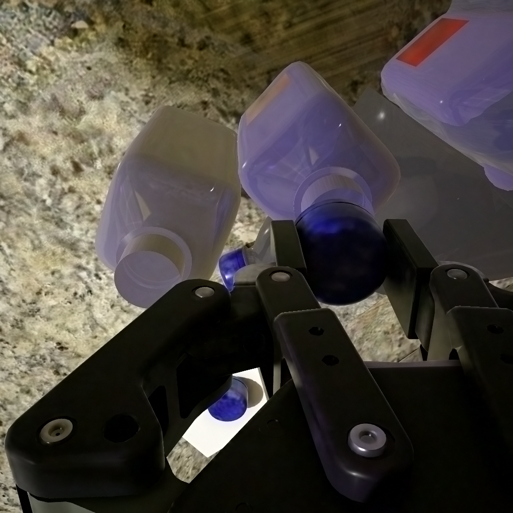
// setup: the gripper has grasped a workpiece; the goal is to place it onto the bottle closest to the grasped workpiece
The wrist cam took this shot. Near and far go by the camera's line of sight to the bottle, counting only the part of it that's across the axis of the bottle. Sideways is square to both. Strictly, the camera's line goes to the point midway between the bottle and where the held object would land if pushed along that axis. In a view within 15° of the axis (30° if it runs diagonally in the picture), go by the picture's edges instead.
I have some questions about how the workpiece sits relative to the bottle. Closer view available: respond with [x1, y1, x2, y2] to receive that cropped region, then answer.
[270, 170, 430, 330]
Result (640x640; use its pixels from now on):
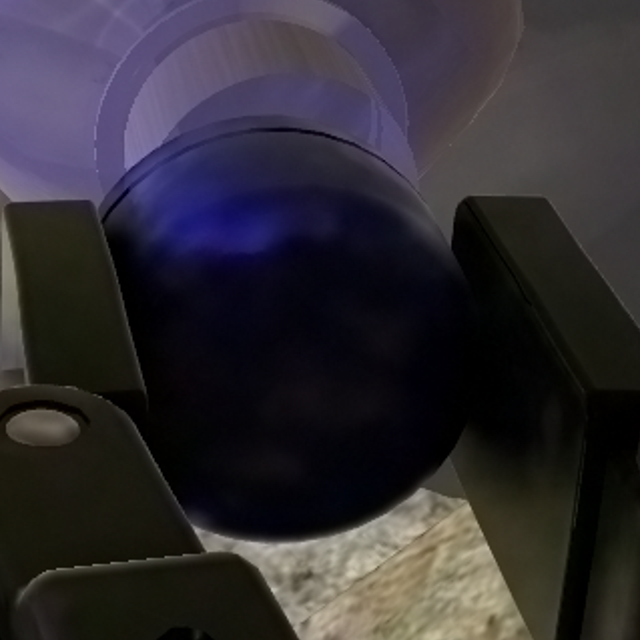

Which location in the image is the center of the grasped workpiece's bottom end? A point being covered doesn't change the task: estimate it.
(255,287)

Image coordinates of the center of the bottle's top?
(279,205)

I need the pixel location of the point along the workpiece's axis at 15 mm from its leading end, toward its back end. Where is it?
(285,366)

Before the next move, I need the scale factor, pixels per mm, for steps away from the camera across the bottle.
9.7

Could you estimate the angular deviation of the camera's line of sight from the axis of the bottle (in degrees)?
25°

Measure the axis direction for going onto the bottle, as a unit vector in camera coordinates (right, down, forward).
[-0.03, -0.45, 0.89]

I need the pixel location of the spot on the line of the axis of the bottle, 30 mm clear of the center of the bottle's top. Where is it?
(344,348)

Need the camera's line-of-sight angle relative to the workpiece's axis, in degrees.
26°

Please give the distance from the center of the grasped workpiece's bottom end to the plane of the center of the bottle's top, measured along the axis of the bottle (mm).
22.1 mm

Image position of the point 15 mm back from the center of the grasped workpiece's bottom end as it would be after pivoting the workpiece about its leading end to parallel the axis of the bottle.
(287,369)

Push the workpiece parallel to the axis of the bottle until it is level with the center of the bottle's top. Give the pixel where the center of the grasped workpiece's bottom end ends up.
(216,187)

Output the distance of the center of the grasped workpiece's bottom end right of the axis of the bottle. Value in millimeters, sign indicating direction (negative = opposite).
-4.7

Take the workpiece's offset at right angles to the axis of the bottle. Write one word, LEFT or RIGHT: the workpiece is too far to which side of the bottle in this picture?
LEFT

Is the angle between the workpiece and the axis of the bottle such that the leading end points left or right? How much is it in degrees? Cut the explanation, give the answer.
0°

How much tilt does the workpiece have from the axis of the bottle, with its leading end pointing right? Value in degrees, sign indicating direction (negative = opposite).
0

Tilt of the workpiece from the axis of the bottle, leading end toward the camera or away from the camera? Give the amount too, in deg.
Away, 1°

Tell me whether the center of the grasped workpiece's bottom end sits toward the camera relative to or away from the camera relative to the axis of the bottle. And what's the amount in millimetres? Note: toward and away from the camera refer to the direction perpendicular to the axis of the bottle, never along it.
Toward, 4.2 mm

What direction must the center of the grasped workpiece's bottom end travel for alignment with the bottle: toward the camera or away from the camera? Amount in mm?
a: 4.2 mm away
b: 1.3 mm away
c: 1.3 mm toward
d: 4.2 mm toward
a
